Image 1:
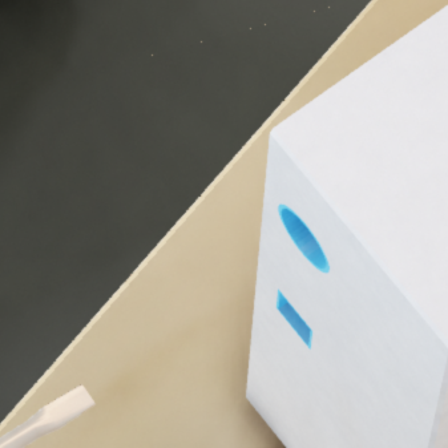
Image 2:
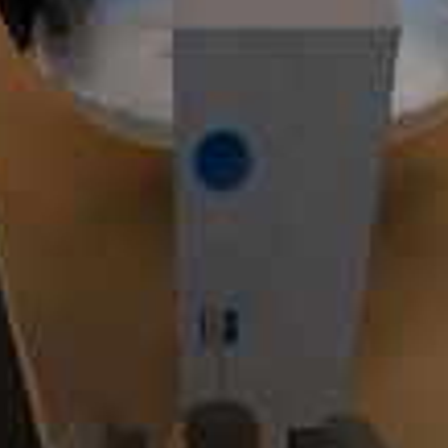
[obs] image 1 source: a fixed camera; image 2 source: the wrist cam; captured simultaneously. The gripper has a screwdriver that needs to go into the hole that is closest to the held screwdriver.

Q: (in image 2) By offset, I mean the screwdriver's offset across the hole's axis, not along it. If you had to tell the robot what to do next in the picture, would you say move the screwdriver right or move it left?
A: I'd say move it right.
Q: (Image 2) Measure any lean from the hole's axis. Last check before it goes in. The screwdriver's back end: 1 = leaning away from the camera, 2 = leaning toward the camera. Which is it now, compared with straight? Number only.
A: 2
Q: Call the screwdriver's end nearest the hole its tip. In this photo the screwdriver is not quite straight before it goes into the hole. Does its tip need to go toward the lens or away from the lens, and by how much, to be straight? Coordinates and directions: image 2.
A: Toward the lens, 7°
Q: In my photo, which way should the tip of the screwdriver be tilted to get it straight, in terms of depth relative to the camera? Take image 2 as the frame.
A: Toward the camera
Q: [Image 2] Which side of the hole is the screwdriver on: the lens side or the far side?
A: the far side
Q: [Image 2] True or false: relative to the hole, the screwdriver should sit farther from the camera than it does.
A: False
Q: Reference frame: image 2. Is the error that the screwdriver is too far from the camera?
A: Yes
